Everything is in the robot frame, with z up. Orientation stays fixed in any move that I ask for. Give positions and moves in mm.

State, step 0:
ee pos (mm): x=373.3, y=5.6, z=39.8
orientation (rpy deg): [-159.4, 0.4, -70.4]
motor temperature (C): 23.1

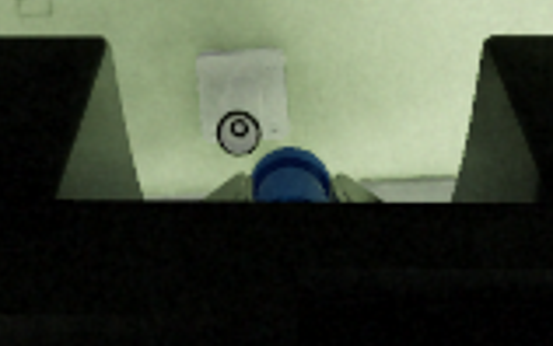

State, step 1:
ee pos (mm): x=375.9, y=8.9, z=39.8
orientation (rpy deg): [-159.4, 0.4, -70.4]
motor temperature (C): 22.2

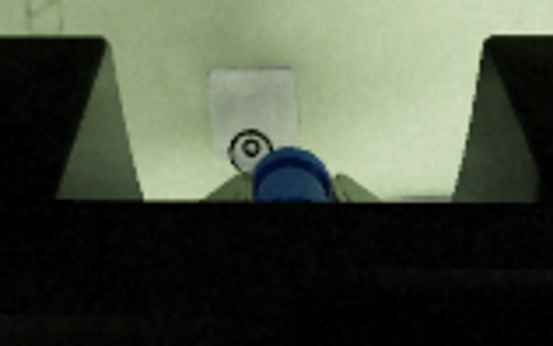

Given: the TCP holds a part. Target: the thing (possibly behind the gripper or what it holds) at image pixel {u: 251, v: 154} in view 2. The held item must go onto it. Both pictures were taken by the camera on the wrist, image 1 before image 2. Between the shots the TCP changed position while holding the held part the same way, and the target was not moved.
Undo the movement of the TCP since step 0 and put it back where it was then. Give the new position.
x=373.3, y=5.6, z=39.8
